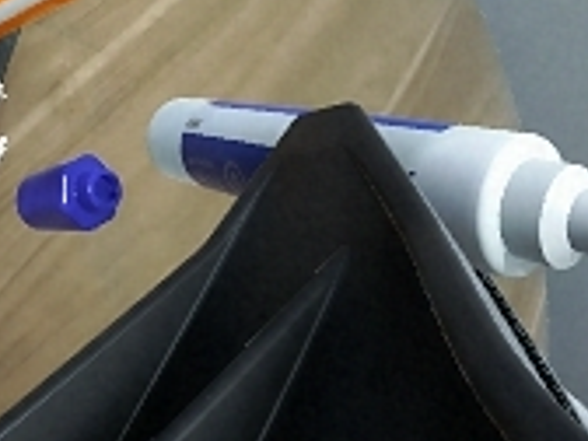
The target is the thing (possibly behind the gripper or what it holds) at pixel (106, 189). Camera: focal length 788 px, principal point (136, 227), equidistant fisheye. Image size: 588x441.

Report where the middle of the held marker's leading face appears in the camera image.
(182, 138)
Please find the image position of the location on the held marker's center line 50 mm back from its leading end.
(324, 165)
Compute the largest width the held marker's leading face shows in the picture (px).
82 px
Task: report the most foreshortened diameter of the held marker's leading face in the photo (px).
72 px
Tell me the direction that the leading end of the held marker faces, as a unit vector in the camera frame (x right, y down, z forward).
[-0.40, -0.18, 0.90]
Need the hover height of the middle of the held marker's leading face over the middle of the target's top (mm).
30.5 mm
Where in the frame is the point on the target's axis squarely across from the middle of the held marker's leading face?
(195, 172)
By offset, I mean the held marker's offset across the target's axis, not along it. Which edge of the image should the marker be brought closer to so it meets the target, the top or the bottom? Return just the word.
bottom
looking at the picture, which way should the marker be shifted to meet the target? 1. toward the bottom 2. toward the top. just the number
1
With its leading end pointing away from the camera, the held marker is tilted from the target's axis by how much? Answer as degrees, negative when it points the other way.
+20
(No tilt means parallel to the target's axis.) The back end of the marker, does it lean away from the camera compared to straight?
No
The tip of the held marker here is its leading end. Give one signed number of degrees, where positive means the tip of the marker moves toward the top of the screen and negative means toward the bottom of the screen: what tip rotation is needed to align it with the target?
-11
